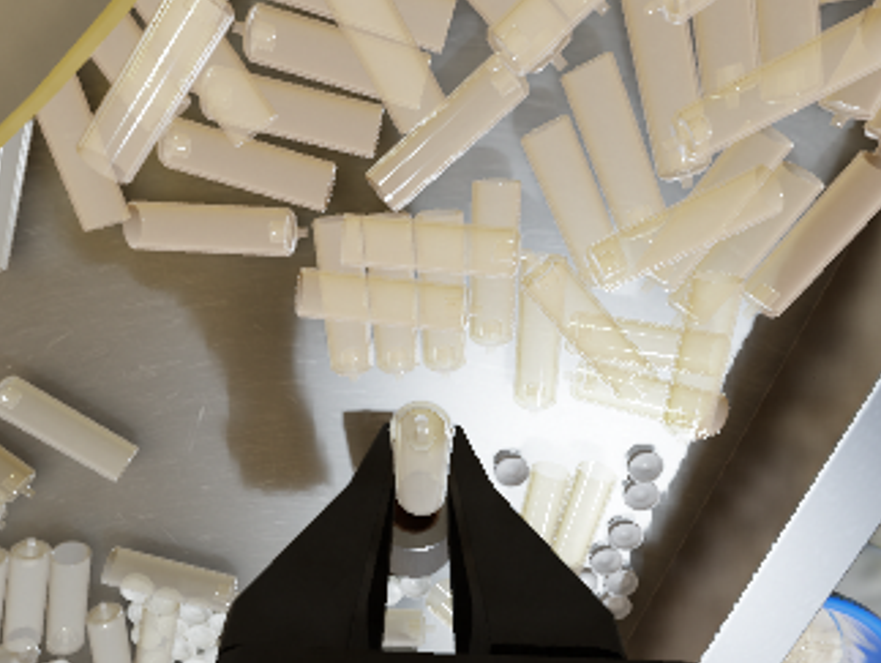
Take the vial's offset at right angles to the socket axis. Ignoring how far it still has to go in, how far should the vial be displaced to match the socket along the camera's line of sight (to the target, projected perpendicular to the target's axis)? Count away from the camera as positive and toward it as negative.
+6.7 mm
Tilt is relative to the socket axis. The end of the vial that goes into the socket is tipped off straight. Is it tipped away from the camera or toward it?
away
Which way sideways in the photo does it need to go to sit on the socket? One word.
left
